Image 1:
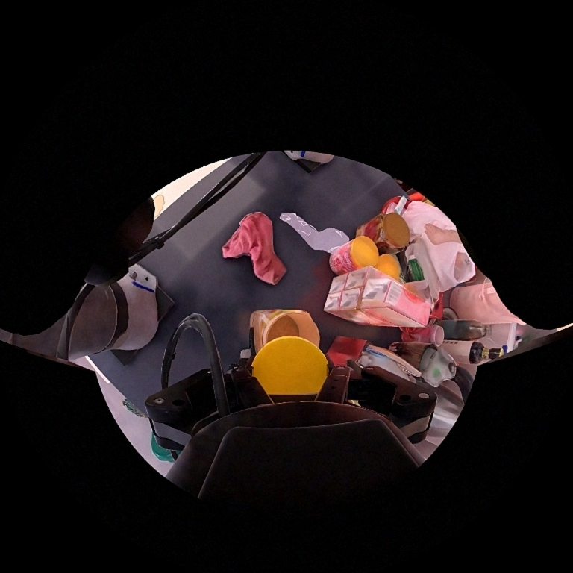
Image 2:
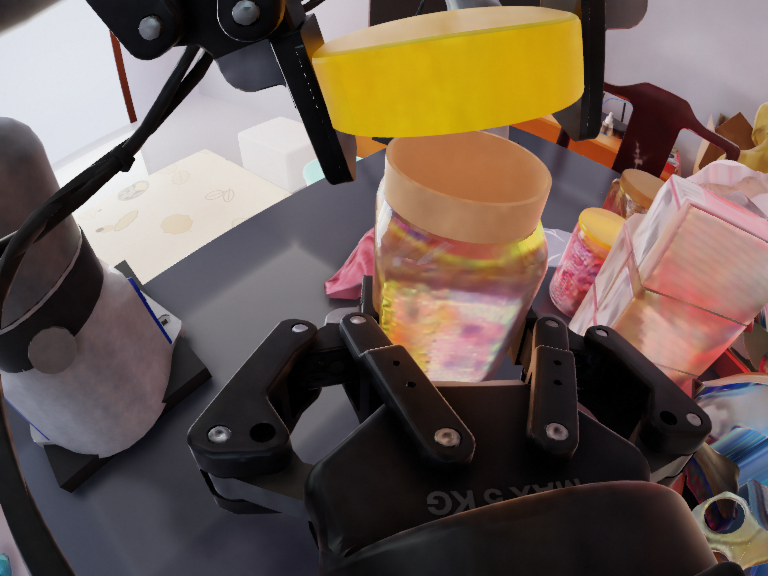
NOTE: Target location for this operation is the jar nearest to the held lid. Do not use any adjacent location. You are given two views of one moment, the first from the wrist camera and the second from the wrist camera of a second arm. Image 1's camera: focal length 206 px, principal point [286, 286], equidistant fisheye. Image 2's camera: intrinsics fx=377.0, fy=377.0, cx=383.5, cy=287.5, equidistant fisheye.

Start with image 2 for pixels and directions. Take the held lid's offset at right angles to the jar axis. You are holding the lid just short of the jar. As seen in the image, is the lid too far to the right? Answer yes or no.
No
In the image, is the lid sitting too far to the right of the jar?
No
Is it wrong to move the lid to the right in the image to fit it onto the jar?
No
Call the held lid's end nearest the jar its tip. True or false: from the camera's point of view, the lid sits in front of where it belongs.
True
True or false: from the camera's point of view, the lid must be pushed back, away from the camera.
True
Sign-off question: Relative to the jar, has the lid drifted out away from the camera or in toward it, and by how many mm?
In toward the camera, 24.1 mm
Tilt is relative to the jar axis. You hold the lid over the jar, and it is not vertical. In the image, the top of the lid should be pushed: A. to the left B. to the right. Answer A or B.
B
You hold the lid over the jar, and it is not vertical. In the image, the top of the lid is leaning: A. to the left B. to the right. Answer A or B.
A
